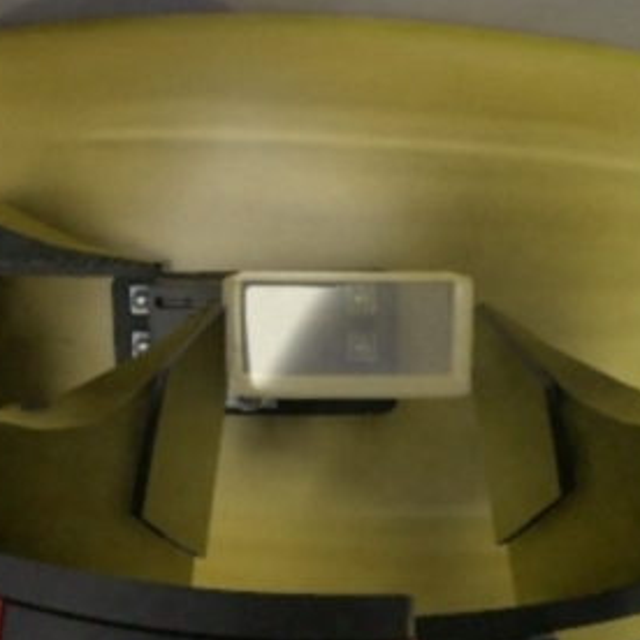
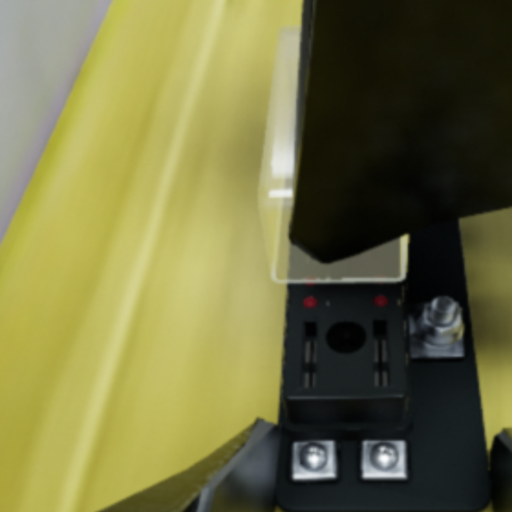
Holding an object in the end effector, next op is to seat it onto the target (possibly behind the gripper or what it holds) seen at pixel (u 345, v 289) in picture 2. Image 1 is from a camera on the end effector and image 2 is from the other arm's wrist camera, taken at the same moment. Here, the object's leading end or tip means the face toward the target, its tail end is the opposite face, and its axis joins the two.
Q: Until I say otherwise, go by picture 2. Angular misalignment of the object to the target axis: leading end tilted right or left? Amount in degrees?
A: 0 degrees
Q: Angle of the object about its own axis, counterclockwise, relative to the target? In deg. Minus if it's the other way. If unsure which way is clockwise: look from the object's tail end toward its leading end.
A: -1
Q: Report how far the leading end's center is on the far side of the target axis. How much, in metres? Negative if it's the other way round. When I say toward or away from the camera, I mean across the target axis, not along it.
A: 0.0330
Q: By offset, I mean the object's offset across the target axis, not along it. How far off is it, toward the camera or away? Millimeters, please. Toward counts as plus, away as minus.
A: -33.0 mm
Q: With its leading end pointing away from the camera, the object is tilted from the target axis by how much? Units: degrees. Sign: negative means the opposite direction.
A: 0
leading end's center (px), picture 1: [347, 326]
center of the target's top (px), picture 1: [240, 329]
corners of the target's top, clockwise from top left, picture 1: [144, 283], [339, 281], [341, 374], [148, 372]
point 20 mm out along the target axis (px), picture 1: [228, 339]
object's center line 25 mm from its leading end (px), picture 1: [348, 339]
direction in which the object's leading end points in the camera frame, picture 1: [0.01, -0.02, 1.00]
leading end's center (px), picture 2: [341, 185]
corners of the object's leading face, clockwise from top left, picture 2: [288, 107], [399, 104], [406, 281], [270, 283]
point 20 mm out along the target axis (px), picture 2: [342, 228]
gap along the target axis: 0.0031 m
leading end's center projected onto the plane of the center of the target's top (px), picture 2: [341, 194]
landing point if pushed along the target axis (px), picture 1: [346, 324]
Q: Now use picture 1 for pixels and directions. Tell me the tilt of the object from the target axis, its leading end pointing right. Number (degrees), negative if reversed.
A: 0
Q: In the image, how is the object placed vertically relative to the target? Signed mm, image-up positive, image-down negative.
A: +1.6 mm
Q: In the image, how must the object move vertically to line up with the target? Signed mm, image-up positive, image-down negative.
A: -1.6 mm
